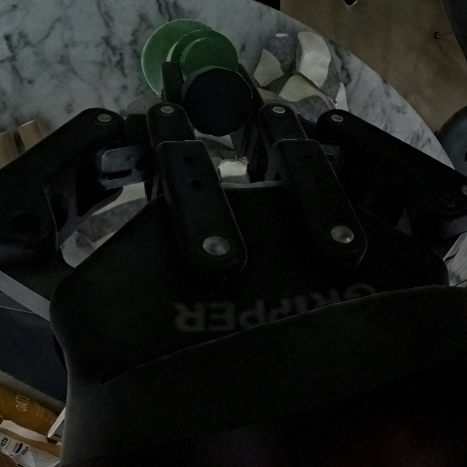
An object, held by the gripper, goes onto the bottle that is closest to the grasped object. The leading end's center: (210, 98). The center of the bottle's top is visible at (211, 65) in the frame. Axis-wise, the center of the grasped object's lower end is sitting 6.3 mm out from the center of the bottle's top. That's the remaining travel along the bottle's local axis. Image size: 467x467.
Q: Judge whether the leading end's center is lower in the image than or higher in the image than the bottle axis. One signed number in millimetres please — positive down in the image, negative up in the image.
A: 11.3

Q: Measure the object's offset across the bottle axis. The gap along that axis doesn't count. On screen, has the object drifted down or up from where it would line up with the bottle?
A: Down
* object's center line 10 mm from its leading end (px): (216, 101)
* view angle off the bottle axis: 10 degrees
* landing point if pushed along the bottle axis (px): (207, 96)
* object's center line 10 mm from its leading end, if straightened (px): (215, 101)
